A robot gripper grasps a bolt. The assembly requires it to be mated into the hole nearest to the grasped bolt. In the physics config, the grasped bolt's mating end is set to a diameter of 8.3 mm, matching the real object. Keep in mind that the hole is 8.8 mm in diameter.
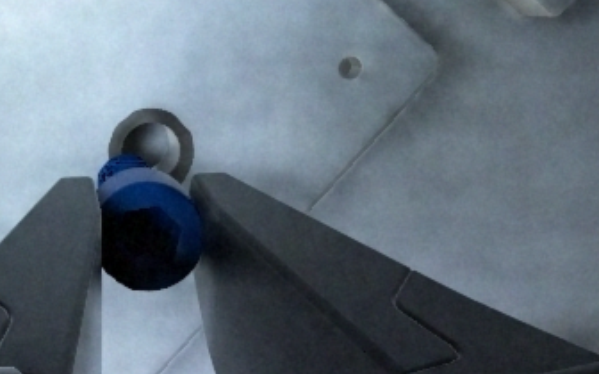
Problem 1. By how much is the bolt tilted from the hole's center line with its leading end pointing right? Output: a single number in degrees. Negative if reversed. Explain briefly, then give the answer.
Leading end at (125, 181)
20 mm back along its center line: (140, 217)
If it were straight, that would be at (148, 211)
The difference has a component of 7.8 px left
At about 8.17 px/mm, that's 7.8 / 8.17 = 1.0 mm
Its back end leans asin(1.0 / 20) = 3° that way, so its leading end points right
Final answer: 3
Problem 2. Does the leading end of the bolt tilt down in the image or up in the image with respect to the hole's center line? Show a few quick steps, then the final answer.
Leading end at (125, 181)
20 mm back along its center line: (140, 217)
If it were straight, that would be at (148, 211)
The difference has a component of 5.9 px down in the image
At about 8.07 px/mm, that's 5.9 / 8.07 = 0.7 mm
Its back end leans asin(0.7 / 20) = 2° that way, so its leading end points up in the image
Final answer: up
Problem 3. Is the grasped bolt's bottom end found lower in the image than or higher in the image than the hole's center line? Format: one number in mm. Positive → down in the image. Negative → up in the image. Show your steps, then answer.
Leading end at (125, 181), hole at (151, 151)
Gap along the axis ≈ 3.9 mm
Pushed straight in, it lands at (122, 176)
Its miss has a component of 24.8 px down in the image
Scale that way ≈ 6.67 px/mm
Offset = 24.8 / 6.67 = 3.7 mm
Final answer: 3.7
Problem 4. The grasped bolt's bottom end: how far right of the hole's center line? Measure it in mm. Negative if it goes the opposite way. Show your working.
Leading end at (125, 181), hole at (151, 151)
Gap along the axis ≈ 3.9 mm
Pushed straight in, it lands at (122, 176)
Its miss has a component of 29.1 px left
Scale that way ≈ 6.73 px/mm
Offset = 29.1 / 6.73 = 4.3 mm
Final answer: -4.3
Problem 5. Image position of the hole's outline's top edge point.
(151, 122)
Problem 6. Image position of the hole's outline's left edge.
(121, 151)
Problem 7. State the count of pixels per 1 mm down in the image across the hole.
6.7
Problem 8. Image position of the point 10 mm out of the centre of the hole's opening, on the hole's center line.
(163, 162)
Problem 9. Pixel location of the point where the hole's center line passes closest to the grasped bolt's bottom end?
(155, 155)
